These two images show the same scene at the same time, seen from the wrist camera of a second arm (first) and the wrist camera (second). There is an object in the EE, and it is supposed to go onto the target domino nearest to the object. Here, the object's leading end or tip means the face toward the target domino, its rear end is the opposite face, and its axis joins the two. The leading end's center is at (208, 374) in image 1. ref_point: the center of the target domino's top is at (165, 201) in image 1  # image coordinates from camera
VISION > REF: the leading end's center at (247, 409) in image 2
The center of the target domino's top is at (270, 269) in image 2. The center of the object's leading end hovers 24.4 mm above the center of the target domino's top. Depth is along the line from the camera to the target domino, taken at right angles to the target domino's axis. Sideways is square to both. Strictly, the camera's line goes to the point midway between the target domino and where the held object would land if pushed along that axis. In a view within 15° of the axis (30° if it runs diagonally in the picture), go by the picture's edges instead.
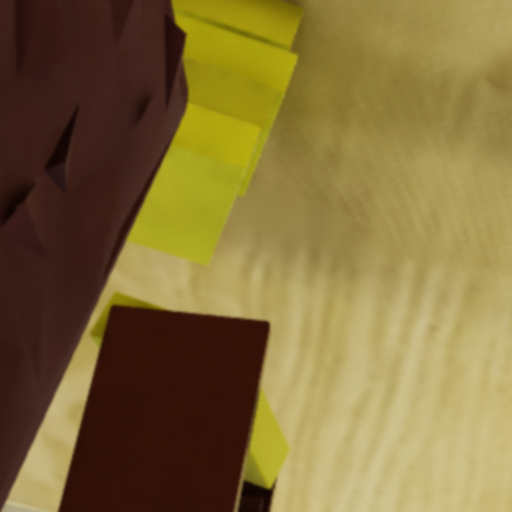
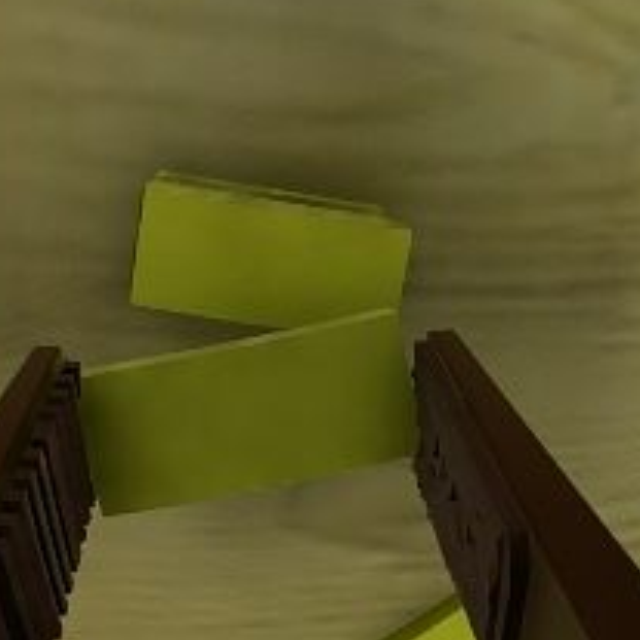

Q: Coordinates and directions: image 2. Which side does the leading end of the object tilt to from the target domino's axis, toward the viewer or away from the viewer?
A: Away

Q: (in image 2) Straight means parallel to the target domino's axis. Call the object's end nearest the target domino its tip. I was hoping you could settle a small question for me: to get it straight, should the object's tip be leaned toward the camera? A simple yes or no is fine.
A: Yes

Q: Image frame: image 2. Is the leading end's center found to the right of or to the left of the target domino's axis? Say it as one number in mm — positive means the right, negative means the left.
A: -3.1

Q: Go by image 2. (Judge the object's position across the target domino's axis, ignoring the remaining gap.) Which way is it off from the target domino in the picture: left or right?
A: Left

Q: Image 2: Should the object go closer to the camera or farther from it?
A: Closer

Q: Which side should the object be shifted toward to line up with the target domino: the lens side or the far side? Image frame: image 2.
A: the lens side

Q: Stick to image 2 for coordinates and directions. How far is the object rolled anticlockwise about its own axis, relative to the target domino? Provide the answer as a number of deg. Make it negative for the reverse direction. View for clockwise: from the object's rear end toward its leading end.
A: 21

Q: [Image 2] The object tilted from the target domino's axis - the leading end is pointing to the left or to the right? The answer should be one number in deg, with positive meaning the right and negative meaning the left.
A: 0
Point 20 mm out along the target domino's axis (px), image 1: (120, 316)
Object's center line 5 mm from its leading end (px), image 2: (246, 417)
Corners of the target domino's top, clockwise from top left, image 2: (144, 186), (414, 229), (393, 345), (128, 305)
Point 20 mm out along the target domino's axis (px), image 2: (271, 299)
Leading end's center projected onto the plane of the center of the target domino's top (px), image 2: (249, 354)
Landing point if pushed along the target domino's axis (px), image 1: (257, 233)
